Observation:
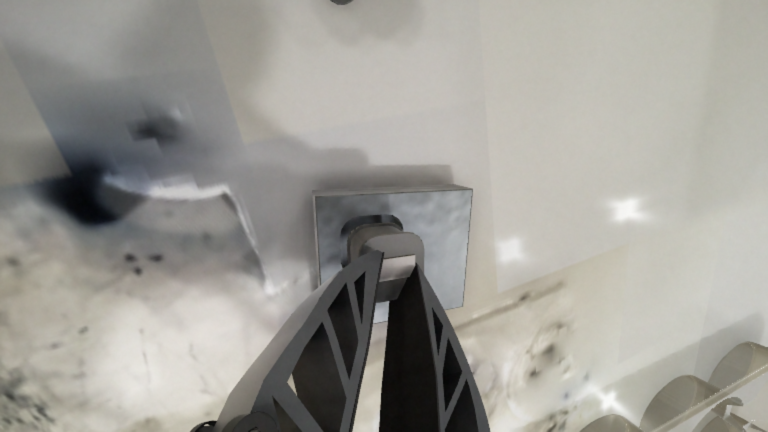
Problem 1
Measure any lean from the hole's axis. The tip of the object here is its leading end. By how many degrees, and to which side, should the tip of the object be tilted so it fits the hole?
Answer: 2° to the right
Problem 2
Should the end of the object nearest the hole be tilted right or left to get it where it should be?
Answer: right
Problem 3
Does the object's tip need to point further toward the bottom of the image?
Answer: No
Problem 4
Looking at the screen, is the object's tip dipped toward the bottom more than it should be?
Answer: Yes
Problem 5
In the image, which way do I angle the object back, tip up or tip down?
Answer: Tip up
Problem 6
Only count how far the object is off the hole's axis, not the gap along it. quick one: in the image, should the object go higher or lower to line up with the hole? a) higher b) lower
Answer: b
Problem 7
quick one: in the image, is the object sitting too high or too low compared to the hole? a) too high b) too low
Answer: a
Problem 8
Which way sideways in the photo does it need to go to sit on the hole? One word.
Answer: right
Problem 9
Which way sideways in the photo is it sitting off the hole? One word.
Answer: left
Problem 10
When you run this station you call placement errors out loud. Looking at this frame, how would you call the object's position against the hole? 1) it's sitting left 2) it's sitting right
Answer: 1
